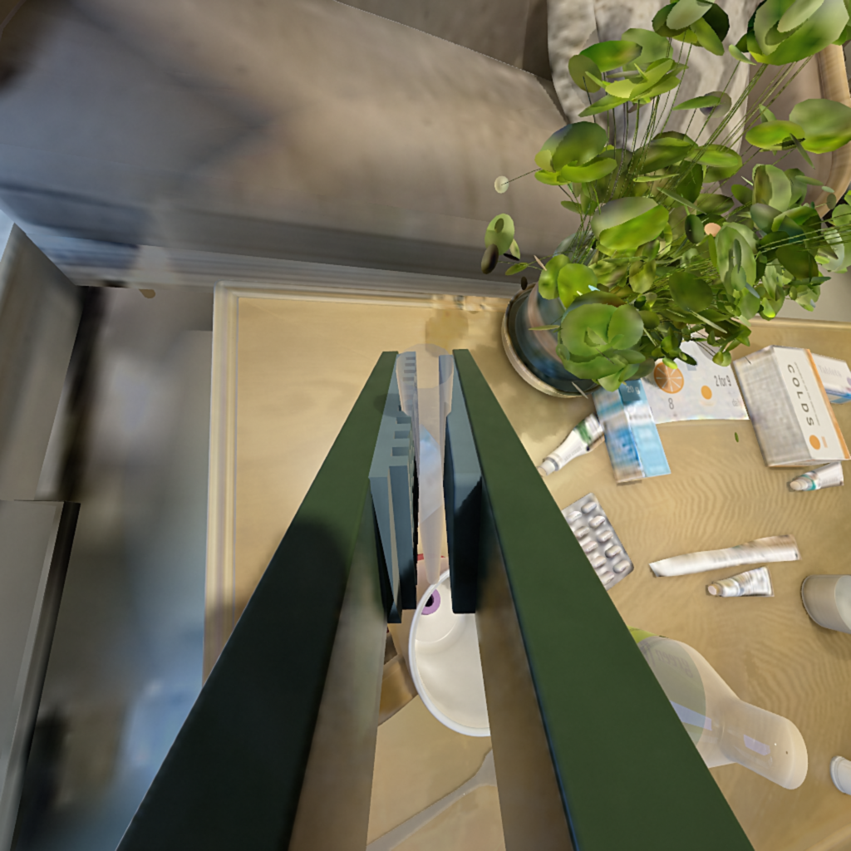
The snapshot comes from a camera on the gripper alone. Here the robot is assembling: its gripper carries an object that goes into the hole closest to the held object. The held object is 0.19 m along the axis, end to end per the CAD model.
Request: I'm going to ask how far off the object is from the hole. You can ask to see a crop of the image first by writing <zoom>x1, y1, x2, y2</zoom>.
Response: <zoom>370, 530, 470, 630</zoom>
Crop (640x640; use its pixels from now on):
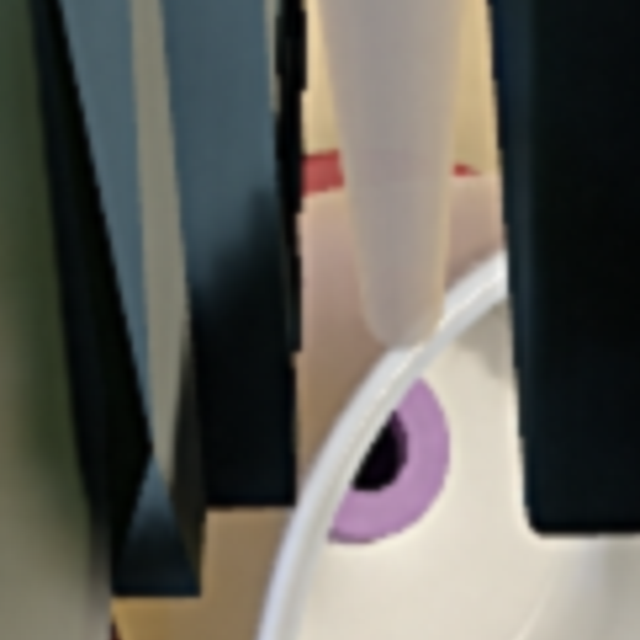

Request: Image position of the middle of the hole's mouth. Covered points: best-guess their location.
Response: [368, 445]

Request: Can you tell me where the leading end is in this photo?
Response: [403, 306]

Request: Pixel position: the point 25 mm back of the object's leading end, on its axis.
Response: [401, 263]

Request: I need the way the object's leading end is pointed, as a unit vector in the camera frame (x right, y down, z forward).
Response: [0.02, 0.50, 0.86]

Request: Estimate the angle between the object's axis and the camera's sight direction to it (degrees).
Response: 7

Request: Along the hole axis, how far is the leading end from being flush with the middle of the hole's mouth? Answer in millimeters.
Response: Can't tell exactly when looking along the axis: about 58 to 90 mm. A side view would settle it.

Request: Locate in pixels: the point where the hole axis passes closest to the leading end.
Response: [412, 396]

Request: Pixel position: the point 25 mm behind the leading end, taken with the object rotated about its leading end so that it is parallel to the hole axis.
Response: [422, 273]

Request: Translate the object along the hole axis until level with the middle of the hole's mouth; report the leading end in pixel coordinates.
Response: [362, 377]

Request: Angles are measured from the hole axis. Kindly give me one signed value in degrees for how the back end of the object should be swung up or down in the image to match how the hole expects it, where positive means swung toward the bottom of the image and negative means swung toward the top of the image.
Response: +2°

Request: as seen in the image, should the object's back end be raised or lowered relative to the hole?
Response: it should be lowered.

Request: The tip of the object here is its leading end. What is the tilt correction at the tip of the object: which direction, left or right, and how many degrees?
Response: Left, 4°

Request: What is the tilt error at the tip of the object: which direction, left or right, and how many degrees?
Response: Right, 4°

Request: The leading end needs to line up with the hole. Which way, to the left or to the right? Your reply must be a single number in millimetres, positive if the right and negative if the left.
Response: 0.7

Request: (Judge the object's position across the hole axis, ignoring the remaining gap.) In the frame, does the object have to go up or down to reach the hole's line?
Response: It has to go down in the frame.
